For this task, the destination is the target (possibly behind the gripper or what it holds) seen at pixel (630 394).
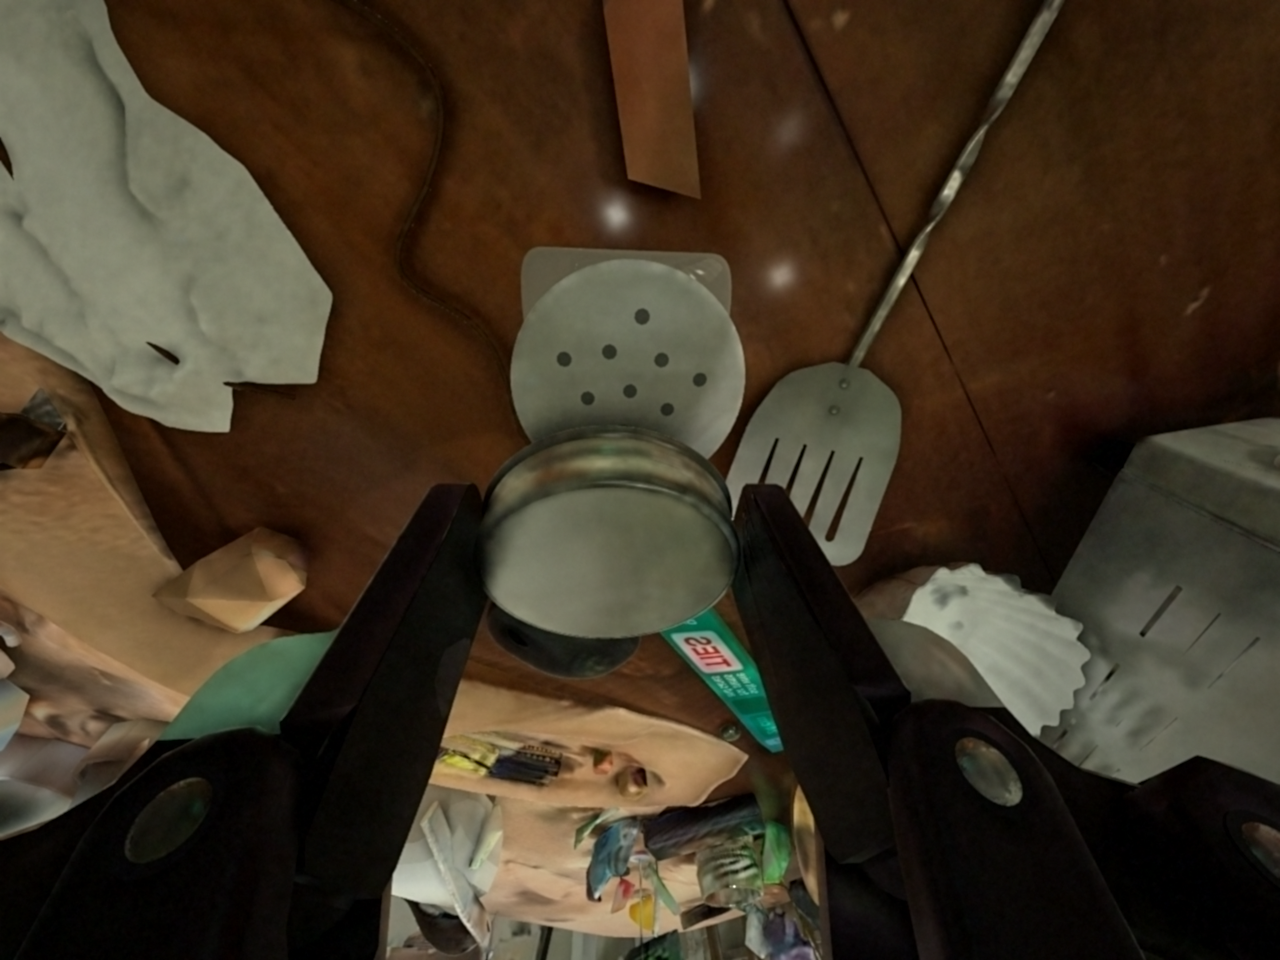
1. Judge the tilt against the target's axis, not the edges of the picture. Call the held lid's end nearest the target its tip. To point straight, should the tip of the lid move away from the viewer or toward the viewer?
away

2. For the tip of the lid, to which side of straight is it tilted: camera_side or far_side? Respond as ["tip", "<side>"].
["tip", "camera_side"]

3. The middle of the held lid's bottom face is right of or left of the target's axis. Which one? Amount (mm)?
Left, 3.9 mm

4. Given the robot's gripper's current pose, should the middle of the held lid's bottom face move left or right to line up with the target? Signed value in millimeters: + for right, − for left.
3.9

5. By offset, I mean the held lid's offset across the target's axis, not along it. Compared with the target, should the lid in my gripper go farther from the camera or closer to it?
It should go closer to the camera.

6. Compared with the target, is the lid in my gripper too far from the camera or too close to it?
It's too far from the camera.

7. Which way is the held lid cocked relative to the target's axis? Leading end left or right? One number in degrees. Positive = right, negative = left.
0
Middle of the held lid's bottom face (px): (610, 526)
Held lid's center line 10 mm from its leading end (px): (609, 572)
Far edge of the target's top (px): (630, 494)
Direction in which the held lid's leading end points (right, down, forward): [-0.05, -0.66, 0.75]
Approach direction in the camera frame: [-0.06, -0.51, 0.86]
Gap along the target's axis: 5.4 mm
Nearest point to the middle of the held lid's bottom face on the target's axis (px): (631, 405)
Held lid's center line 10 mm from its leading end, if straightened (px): (609, 563)
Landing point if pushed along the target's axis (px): (610, 509)
